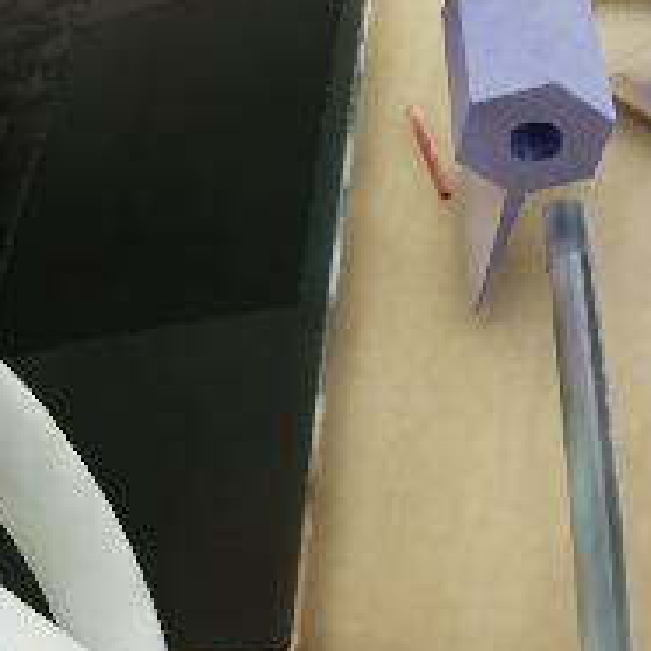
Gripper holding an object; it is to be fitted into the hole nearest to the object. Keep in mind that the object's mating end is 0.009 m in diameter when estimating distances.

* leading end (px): (564, 208)
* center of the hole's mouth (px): (535, 141)
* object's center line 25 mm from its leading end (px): (575, 307)
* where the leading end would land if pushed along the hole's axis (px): (551, 129)
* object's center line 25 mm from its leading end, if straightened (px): (578, 306)
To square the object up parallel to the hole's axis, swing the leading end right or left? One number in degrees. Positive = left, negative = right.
1
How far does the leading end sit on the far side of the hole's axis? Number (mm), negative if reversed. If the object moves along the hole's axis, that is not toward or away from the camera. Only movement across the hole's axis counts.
-3
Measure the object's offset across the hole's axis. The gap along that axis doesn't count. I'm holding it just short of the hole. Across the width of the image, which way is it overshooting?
To the right.
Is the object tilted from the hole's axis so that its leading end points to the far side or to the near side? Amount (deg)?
1° to the near side
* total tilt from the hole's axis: 1°
